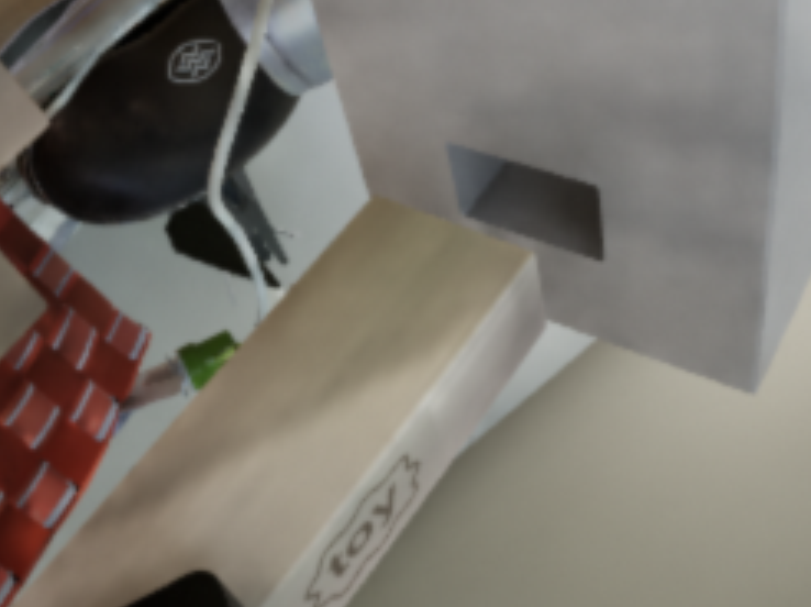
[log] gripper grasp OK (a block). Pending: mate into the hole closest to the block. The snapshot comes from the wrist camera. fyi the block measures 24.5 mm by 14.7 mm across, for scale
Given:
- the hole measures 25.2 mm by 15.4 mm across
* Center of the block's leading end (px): (461, 258)
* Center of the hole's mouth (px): (524, 201)
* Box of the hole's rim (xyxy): [444, 141, 604, 263]
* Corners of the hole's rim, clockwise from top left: (444, 141), (598, 186), (604, 263), (461, 215)
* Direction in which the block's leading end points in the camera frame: [0.56, -0.66, 0.50]
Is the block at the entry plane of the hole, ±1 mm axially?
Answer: No
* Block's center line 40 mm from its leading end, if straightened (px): (269, 500)
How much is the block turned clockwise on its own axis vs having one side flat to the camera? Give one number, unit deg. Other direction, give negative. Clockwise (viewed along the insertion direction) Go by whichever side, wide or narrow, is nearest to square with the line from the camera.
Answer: -32
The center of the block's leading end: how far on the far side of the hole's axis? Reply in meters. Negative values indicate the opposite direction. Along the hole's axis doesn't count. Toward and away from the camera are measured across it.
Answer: -0.0091
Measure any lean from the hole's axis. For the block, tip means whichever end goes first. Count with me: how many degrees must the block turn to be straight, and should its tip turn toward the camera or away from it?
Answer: 2 degrees, away from the camera.
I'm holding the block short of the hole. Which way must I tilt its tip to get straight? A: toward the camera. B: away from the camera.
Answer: B
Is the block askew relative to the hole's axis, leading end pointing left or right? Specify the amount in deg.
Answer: 0°
